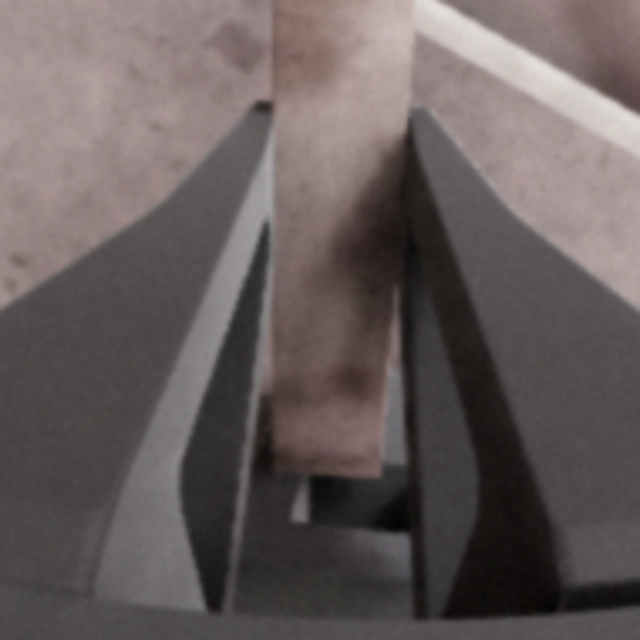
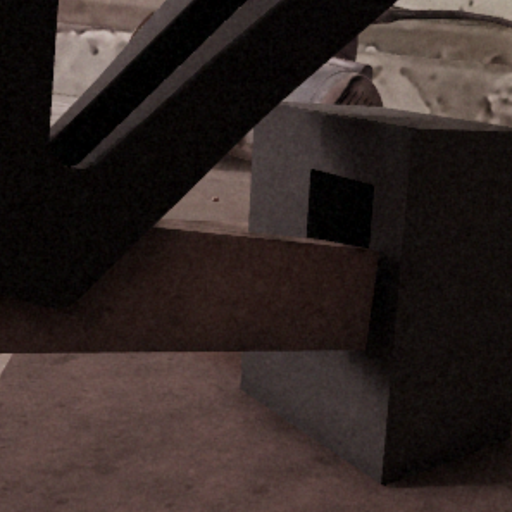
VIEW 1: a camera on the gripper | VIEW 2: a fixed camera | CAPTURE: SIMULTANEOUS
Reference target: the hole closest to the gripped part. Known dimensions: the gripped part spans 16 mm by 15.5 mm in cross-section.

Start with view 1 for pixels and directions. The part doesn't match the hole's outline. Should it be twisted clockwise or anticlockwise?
clockwise
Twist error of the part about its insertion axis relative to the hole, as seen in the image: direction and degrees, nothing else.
counterclockwise 6°
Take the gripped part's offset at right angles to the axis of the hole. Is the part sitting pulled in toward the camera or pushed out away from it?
Pushed out away from the camera, 10.0 mm.
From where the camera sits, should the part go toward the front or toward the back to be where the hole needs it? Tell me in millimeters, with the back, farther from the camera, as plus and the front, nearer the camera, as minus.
-10.0 mm
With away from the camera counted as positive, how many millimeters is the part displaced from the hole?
10.0 mm
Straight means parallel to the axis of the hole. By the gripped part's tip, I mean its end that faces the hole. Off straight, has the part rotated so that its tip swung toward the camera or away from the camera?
Away from the camera
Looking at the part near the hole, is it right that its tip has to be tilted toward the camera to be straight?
Yes
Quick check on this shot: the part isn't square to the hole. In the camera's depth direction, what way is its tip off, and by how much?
Away from the camera, 9°
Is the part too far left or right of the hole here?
left
